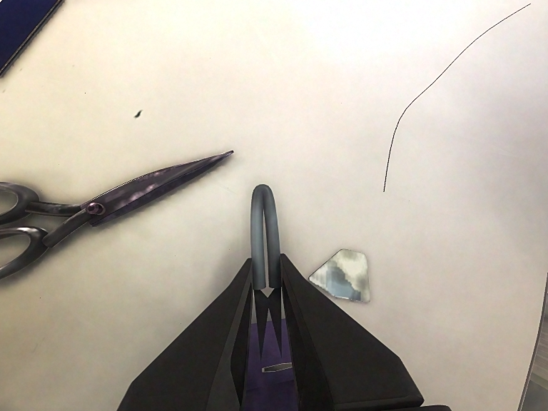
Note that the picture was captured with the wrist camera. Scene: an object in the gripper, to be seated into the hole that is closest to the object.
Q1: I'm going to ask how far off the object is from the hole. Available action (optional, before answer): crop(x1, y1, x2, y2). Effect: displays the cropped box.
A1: crop(200, 230, 350, 380)
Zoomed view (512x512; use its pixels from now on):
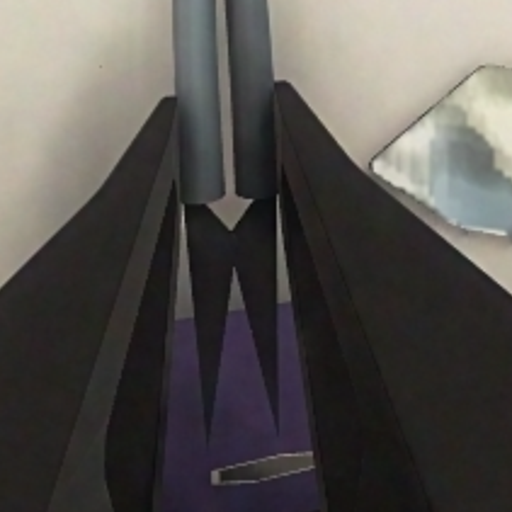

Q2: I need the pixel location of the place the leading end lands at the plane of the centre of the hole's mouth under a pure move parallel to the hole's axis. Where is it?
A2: (244, 459)

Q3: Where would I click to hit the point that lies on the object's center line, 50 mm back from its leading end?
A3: (227, 150)

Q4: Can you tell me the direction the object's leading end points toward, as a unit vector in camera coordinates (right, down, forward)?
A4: [0.06, 0.98, -0.18]

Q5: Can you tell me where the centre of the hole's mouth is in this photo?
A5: (269, 467)

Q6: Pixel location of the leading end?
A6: (243, 442)

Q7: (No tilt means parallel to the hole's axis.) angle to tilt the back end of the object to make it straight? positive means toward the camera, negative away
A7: +1.8°

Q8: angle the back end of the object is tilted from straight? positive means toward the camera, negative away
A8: -1.8°

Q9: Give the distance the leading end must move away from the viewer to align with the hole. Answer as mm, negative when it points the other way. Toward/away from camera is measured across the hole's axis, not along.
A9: -2

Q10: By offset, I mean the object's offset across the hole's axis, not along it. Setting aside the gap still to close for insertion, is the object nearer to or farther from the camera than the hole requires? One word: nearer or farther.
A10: farther
